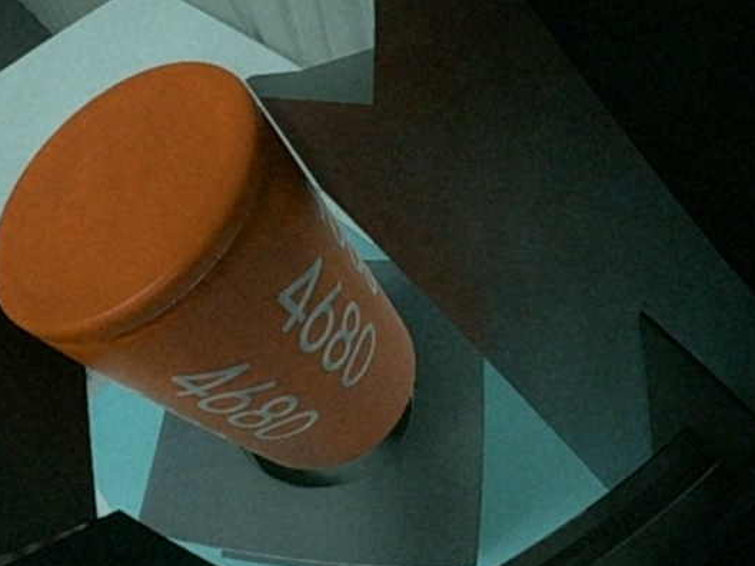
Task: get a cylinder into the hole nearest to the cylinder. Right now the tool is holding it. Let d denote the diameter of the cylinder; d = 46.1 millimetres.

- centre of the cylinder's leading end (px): [320, 376]
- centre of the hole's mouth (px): [320, 398]
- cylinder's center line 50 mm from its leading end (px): [213, 281]
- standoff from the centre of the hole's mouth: 23.6 mm
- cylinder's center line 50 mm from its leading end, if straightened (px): [280, 272]
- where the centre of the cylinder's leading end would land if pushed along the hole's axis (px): [331, 404]

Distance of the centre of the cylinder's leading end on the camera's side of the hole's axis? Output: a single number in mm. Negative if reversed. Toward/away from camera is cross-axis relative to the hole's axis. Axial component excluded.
3.0

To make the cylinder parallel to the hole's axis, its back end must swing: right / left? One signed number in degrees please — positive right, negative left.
13

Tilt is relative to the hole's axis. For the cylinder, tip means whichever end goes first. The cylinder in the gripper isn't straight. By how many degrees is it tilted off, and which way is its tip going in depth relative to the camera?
5°, tip toward the camera

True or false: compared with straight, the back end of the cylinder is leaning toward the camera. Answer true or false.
false
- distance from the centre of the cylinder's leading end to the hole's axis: 3.6 mm
